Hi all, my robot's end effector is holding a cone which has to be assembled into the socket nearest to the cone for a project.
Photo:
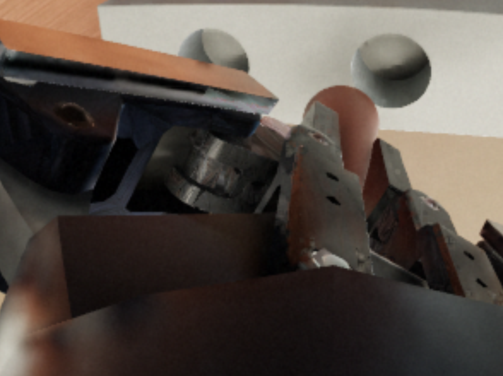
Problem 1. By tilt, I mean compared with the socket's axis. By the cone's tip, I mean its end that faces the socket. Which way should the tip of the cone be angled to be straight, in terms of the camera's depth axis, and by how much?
Toward the camera, 13°
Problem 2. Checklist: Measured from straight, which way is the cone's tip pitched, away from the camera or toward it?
The tip is pitched 13° away from the camera.
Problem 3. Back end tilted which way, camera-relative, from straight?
Toward the camera.
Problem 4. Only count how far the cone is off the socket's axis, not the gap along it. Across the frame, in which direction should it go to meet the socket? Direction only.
right
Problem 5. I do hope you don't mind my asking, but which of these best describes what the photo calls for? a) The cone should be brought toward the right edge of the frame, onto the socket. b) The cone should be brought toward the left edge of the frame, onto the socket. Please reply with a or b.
a
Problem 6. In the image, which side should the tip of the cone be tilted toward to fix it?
Right
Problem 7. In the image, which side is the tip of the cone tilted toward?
Left
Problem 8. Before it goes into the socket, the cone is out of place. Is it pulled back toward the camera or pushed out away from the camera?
Pushed out
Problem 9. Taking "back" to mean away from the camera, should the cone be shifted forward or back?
forward
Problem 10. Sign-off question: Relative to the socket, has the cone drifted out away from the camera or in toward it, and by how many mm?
Out away from the camera, 8 mm
